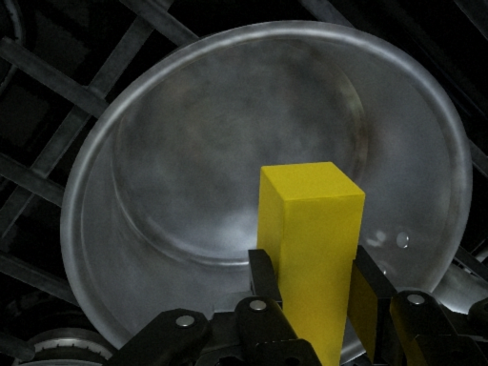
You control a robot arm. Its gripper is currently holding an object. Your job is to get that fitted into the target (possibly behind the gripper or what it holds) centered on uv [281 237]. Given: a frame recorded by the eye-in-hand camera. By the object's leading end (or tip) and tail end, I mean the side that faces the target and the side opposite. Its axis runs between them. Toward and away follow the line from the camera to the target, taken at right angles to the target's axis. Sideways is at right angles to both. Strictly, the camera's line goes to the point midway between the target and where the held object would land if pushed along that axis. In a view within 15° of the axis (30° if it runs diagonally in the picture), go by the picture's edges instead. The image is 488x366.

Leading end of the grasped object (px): [288, 261]
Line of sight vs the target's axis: 36°
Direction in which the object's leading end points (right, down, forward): [-0.24, -0.41, 0.88]
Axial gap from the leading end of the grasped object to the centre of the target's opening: 2.7 mm
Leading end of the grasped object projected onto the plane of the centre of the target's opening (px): [286, 257]
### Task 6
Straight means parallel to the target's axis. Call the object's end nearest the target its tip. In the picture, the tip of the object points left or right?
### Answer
left
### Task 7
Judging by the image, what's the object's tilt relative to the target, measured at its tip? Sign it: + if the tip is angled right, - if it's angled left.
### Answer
-4°
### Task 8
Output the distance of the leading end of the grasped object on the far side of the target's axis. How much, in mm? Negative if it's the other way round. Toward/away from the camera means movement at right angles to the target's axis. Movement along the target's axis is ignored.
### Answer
+9.5
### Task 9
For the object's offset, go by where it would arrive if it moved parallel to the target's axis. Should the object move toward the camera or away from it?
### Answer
toward
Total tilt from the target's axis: 4°
